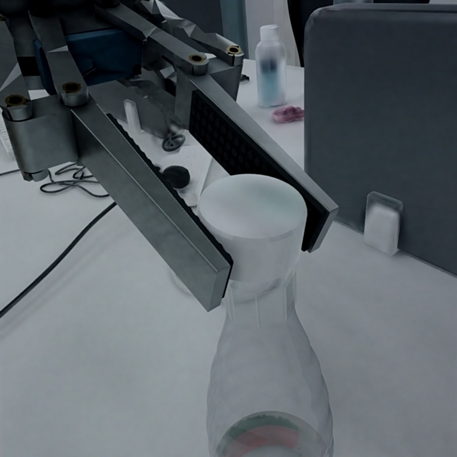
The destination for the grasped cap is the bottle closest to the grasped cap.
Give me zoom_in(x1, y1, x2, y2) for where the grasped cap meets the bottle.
zoom_in(80, 160, 300, 380)
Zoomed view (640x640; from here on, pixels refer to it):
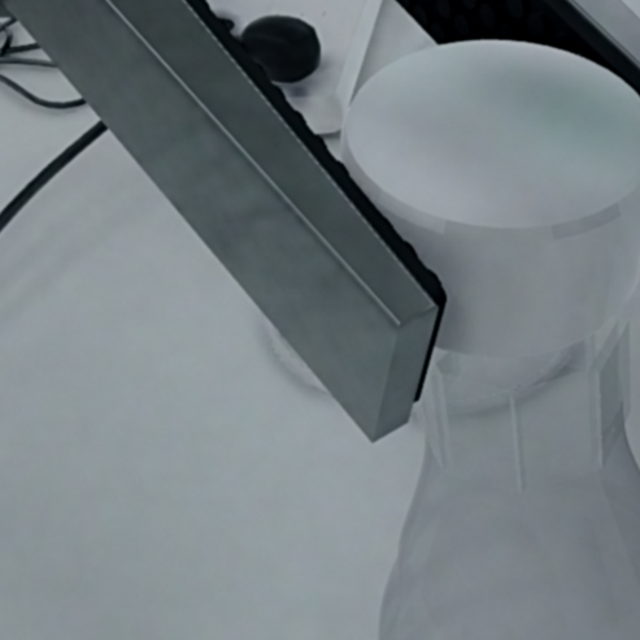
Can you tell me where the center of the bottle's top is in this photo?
(515, 322)
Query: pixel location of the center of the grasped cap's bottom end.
(491, 256)
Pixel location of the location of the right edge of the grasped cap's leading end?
(636, 256)
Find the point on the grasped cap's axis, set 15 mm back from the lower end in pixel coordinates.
(499, 151)
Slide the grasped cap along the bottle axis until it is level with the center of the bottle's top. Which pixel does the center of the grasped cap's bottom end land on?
(501, 364)
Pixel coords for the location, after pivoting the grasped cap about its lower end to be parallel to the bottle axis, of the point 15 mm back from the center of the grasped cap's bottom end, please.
(481, 141)
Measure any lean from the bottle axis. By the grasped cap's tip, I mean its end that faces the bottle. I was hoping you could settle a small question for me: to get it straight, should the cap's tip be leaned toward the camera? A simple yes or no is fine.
Yes
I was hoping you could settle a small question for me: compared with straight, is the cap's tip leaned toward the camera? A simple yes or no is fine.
No
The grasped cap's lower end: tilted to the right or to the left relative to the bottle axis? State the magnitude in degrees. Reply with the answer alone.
Left, 7°
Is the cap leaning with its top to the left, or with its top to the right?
Top to the right
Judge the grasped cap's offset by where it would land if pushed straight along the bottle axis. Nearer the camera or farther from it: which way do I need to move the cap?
Farther from it.
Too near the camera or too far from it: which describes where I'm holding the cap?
Too near the camera.
